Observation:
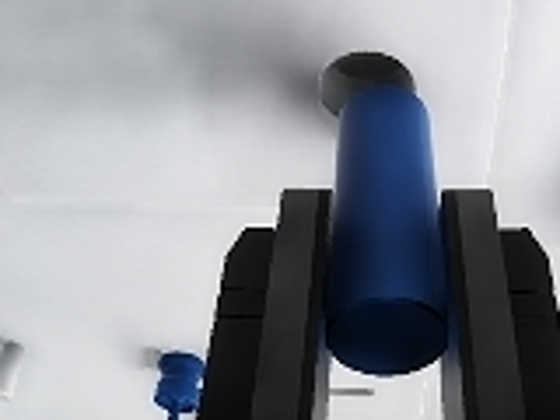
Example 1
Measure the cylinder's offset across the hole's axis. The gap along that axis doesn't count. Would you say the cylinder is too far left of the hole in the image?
No
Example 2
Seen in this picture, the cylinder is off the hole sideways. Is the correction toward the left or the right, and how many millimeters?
Toward the left, 3 mm
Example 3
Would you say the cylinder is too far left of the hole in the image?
No
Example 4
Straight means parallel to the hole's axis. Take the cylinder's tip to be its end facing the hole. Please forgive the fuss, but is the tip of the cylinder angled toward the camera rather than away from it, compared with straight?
No
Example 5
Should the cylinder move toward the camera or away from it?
toward
